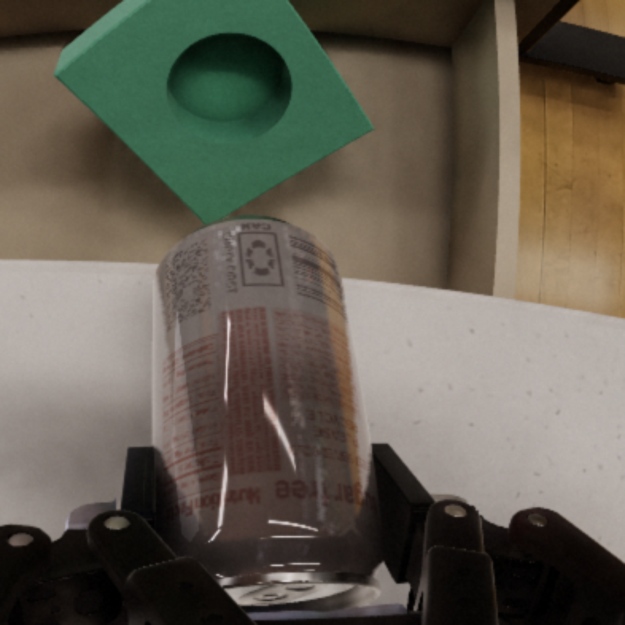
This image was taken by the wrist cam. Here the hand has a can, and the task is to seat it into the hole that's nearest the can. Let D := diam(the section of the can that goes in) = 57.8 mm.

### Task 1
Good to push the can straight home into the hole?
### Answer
No. Tilt the can's back end 4° right and 10° closer to the camera, pivoting on its leading end. Move the can 9.4 mm right and 2.9 mm closer to the camera. Then slide it straight in.
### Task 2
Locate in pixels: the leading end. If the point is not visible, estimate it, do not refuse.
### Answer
[244, 265]
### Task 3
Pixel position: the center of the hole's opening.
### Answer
[229, 90]
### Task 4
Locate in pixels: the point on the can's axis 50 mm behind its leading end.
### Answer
[258, 405]
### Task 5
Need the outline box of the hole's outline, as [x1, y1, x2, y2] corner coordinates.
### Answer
[166, 33, 291, 143]
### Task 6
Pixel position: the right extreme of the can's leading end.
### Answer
[318, 254]
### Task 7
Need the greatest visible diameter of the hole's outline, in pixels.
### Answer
125 px
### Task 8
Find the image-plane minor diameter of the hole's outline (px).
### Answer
110 px
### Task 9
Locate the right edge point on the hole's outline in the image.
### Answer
[291, 78]
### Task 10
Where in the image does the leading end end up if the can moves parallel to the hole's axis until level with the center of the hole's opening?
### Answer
[211, 99]
